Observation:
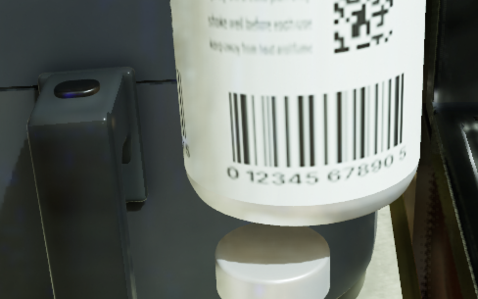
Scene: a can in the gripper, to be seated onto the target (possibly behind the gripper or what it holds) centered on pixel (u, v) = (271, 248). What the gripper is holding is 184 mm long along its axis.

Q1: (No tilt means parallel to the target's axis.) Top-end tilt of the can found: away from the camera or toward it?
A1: The top end is tilted 3° away from the camera.

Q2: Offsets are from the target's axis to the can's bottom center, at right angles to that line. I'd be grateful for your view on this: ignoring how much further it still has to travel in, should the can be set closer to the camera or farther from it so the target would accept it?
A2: closer

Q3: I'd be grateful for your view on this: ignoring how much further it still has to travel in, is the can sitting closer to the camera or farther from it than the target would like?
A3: farther

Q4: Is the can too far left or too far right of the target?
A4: right
